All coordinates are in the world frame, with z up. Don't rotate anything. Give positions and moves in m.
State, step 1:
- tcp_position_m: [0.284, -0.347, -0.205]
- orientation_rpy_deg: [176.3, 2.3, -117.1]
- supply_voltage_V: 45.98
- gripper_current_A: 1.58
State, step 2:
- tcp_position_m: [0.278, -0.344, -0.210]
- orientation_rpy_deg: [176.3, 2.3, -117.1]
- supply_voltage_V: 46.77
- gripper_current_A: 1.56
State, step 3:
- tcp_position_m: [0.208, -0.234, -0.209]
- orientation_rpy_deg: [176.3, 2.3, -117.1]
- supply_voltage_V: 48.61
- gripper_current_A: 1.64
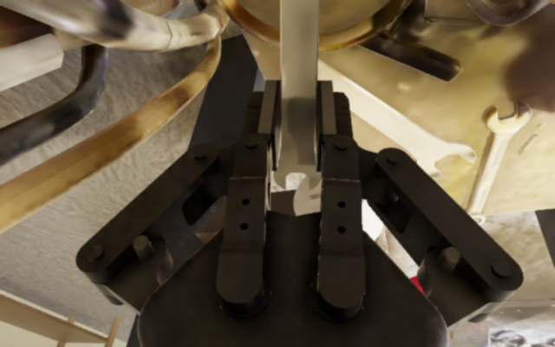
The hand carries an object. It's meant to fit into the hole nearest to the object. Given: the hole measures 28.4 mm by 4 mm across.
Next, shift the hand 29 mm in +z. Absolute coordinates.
[0.208, -0.234, -0.180]

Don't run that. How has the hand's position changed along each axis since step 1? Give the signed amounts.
[-0.076, 0.113, -0.004]
